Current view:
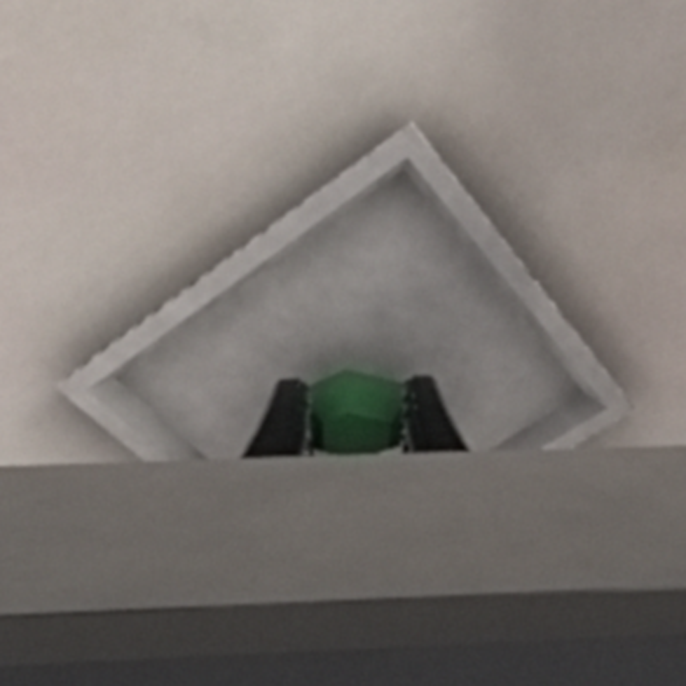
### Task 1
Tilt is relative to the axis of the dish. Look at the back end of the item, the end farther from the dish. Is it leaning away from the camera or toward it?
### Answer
Toward it
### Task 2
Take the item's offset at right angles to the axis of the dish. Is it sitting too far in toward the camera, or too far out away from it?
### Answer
Too far in toward the camera
